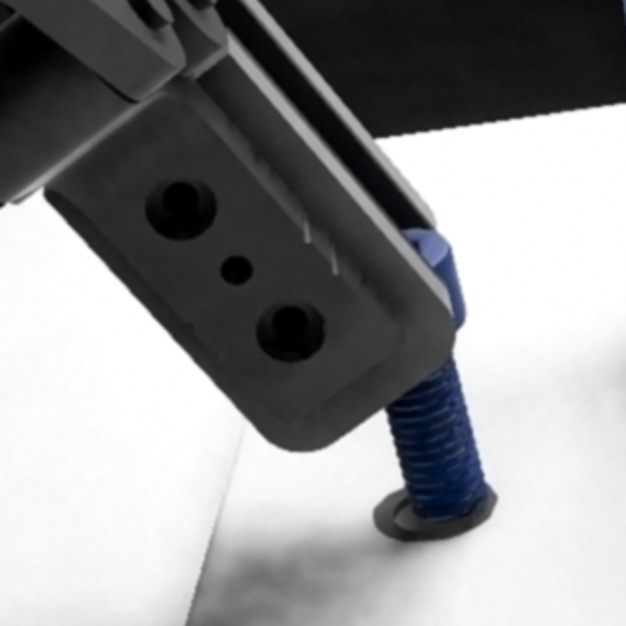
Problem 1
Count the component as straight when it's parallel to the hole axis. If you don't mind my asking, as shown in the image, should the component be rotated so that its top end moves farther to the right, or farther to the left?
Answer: Its top end should move 2.3° farther to the right.

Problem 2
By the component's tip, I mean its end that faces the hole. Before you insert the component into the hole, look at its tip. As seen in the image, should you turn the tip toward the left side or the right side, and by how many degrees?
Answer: The left side, 2.3 degrees

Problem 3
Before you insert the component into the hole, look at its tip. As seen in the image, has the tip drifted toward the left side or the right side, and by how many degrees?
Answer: The right side, 2.3 degrees

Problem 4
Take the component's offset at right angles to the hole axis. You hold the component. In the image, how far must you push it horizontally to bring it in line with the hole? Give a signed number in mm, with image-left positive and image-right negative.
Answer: +1.6 mm

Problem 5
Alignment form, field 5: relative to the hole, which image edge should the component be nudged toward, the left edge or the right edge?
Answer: Left edge
